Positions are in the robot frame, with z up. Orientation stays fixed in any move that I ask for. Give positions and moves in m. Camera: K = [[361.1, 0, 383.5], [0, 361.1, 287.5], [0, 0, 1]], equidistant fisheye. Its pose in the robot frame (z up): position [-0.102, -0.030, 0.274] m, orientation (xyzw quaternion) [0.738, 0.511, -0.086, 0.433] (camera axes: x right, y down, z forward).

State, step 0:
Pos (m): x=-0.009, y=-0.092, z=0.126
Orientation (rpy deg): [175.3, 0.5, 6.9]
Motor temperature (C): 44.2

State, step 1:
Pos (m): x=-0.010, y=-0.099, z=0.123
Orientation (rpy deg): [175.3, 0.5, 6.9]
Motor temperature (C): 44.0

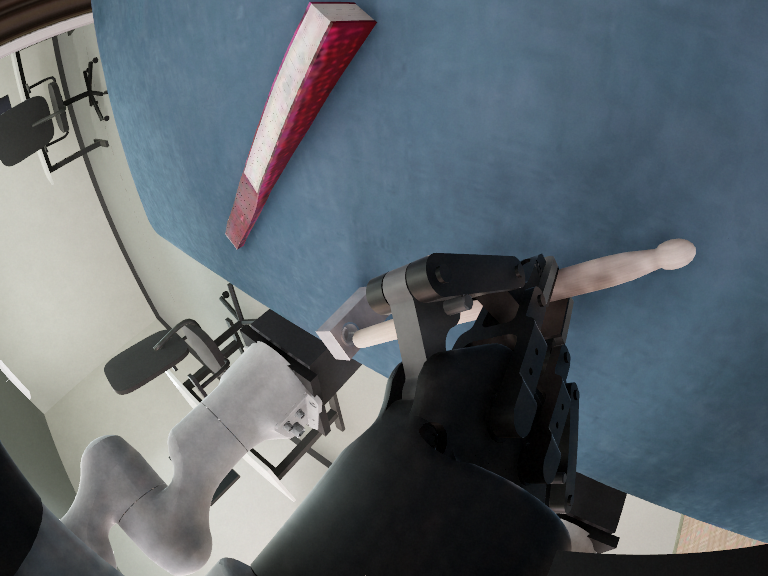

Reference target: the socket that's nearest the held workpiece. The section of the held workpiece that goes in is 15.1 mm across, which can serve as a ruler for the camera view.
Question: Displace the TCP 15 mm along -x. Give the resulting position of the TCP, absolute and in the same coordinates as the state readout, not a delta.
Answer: x=-0.025, y=-0.099, z=0.123
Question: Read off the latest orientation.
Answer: [175.3, 0.5, 6.9]
